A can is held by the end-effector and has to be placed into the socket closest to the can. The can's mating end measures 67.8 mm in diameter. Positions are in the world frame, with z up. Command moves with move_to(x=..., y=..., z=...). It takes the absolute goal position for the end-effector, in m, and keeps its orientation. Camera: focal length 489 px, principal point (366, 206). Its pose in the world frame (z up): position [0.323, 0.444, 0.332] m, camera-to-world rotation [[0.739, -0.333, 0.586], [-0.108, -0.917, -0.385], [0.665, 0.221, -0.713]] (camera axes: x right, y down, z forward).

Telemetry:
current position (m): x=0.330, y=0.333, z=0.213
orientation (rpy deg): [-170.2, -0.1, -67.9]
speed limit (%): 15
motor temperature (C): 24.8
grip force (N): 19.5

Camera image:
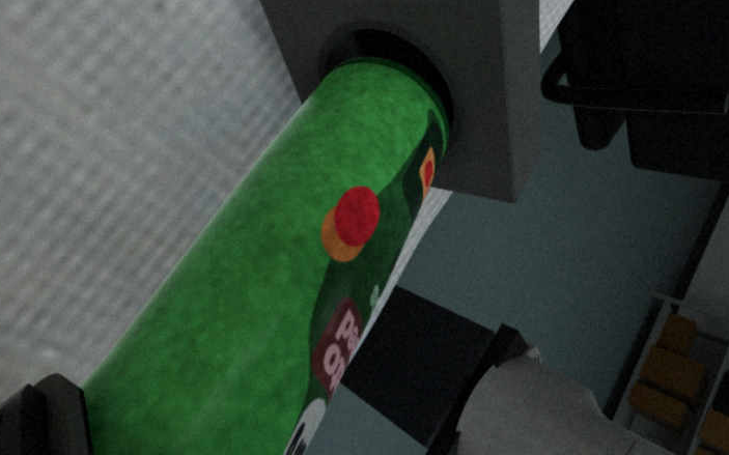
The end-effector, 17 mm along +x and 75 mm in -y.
move_to(x=0.347, y=0.258, z=0.213)
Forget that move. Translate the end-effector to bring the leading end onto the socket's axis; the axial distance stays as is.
move_to(x=0.327, y=0.342, z=0.216)
